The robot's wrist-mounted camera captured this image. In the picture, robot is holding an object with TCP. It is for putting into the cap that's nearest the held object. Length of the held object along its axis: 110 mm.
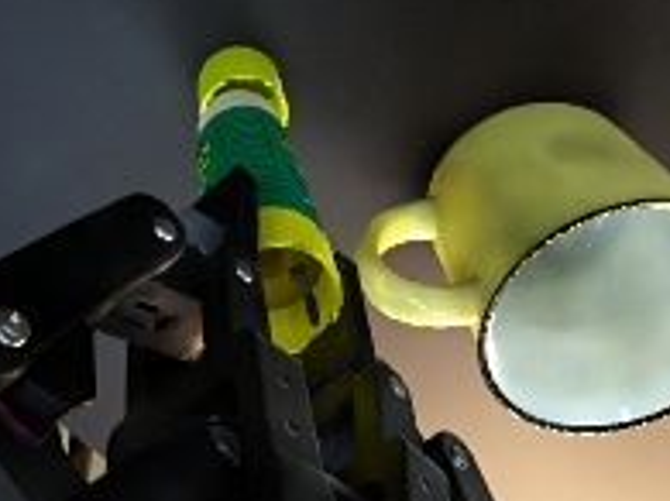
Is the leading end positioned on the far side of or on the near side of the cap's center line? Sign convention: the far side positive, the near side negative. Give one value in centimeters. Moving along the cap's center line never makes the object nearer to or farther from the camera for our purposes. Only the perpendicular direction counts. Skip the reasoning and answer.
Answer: 0.0
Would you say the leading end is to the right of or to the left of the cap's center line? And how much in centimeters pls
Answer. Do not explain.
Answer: 0.3 cm left
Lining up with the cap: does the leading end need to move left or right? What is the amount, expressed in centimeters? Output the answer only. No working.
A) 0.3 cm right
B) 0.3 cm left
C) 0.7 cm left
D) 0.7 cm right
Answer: A
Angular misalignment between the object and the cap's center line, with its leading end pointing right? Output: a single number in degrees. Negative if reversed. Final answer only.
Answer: -1
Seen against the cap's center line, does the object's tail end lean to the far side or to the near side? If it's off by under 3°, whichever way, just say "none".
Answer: near side
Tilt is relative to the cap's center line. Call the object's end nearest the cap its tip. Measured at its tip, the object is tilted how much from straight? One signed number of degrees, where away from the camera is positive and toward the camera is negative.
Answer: +6°
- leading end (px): x=237, y=123
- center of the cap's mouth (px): x=244, y=115
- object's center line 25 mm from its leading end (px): x=243, y=151
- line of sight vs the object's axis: 21°
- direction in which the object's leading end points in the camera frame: [-0.07, -0.37, 0.93]
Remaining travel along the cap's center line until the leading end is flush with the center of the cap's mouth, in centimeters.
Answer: Can't tell exactly at this size: roughly 0 to 0.9 cm. A closer look would help.
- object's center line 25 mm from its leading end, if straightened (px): x=243, y=158
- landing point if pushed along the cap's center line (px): x=236, y=117
